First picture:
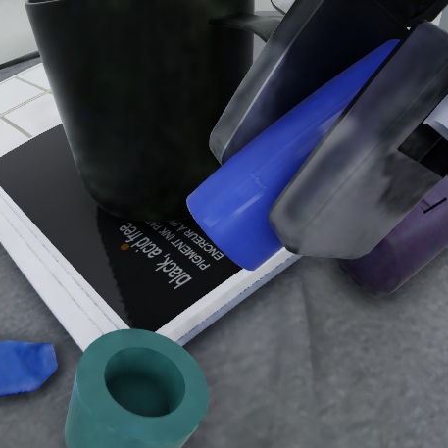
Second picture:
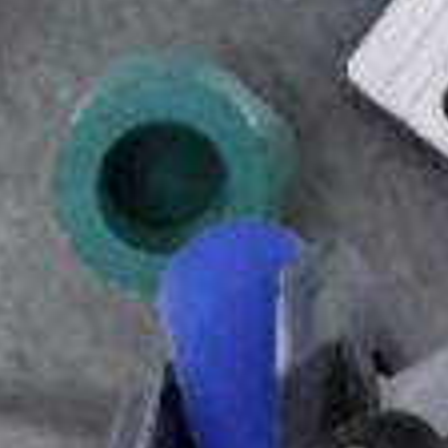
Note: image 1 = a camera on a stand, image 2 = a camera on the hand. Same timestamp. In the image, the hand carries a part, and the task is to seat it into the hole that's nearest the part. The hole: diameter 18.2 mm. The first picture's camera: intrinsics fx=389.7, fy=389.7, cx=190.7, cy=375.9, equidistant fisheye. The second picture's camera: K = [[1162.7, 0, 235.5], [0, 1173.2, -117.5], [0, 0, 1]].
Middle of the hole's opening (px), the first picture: (145, 380)
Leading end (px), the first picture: (221, 233)
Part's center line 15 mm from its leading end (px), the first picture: (287, 177)
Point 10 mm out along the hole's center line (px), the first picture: (159, 351)
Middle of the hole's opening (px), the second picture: (162, 187)
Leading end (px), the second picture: (235, 284)
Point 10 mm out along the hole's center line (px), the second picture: (161, 208)
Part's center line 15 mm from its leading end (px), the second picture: (270, 392)
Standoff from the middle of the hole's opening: 34.3 mm
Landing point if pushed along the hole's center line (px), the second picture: (222, 195)
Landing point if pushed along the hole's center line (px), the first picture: (159, 355)

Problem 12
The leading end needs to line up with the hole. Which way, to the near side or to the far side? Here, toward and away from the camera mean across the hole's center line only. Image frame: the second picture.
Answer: Near side

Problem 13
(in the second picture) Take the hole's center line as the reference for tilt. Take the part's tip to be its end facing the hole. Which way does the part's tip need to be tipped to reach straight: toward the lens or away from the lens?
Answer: Away from the lens, by 23°.

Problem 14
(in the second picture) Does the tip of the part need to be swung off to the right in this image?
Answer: Yes.

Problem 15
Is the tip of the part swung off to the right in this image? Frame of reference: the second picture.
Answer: No.
